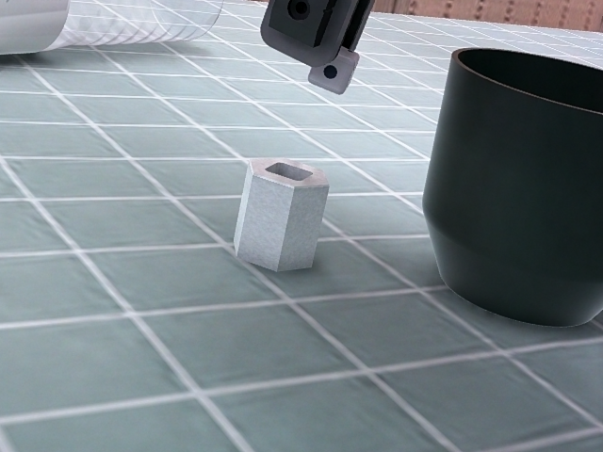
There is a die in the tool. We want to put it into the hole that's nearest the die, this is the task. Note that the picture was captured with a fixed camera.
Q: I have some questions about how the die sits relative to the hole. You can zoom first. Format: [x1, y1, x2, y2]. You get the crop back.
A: [190, 0, 440, 250]
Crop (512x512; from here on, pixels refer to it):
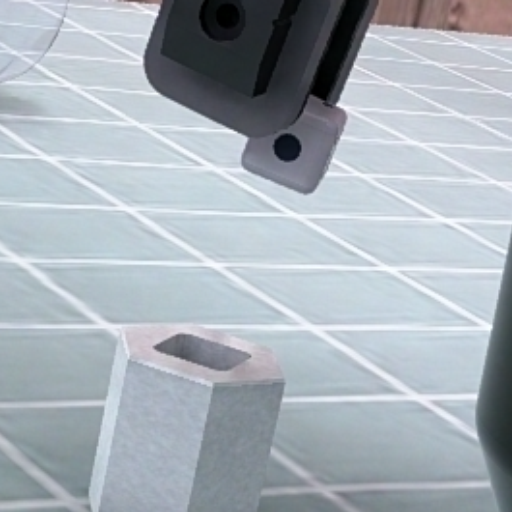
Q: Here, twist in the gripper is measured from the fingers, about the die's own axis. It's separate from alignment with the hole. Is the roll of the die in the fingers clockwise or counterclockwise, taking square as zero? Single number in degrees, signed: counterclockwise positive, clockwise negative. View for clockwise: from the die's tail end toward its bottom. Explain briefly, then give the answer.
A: Across its bottom, its midline runs from (242,160) to (316,191)
Square in the fingers, that would run from (244,159) to (315,193)
So it's rolled about 11° counterclockwise
So: 11
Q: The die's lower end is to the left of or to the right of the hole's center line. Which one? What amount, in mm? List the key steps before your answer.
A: Bottom at (279,176), hole at (202,351)
Gap along the axis ≈ 28.6 mm
Pushed straight in, it lands at (239,366)
Its miss has a component of 38.9 px right
Scale that way ≈ 6.88 px/mm
Offset = 38.9 / 6.88 = 5.7 mm
So: Right, 5.7 mm
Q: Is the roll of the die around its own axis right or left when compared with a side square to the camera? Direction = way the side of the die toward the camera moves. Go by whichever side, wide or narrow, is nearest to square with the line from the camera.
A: Left
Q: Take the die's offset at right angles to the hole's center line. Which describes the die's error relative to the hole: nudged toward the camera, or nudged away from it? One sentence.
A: It's nudged toward the camera.
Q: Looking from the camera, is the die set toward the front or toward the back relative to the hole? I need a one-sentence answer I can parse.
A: It is set toward the front.
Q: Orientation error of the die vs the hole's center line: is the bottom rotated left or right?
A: Left
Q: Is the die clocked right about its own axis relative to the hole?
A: Yes
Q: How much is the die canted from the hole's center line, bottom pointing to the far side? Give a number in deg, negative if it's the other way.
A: 3
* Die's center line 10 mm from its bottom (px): (305,110)
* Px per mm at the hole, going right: 6.8
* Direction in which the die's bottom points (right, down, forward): [-0.34, 0.85, 0.40]
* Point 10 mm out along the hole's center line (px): (215,287)
